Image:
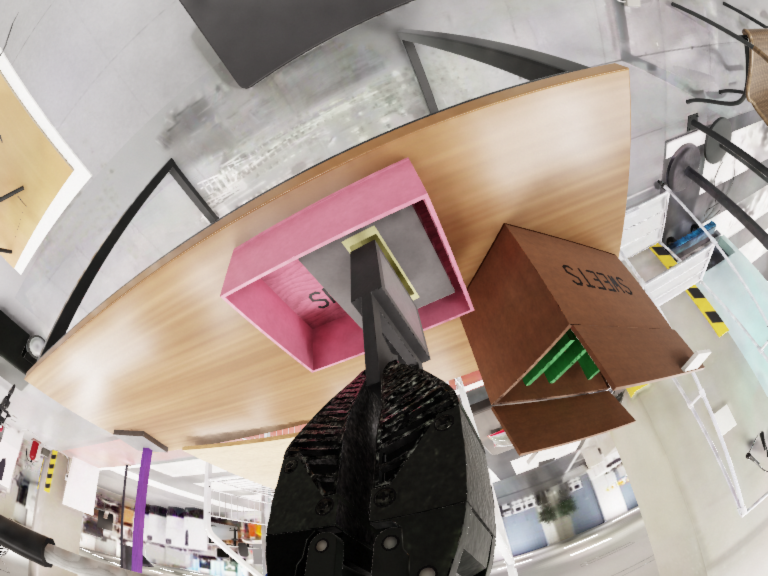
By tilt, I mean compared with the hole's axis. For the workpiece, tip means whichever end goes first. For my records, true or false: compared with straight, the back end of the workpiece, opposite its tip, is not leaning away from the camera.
True
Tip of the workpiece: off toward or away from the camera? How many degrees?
Away, 9°
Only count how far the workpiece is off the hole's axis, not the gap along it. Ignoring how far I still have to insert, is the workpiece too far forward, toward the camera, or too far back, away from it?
It's too far forward.
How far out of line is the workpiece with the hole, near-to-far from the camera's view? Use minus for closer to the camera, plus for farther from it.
-3.3 mm
